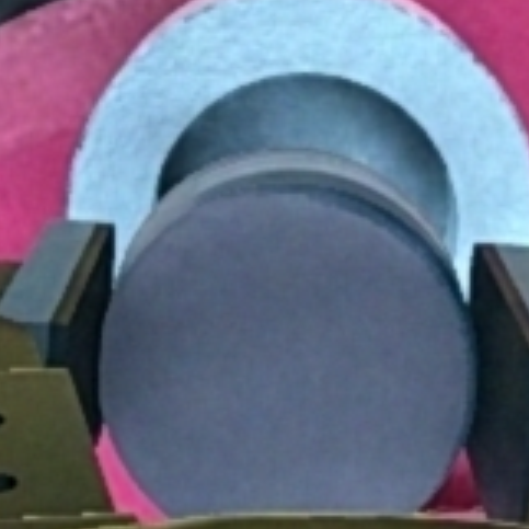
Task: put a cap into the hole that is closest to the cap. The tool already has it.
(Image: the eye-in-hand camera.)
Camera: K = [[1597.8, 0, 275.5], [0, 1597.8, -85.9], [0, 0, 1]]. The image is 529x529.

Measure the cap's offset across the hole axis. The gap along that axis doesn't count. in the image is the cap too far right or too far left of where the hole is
too far left
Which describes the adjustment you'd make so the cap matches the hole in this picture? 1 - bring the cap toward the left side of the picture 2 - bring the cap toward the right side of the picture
2
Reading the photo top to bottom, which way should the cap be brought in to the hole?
Toward the top
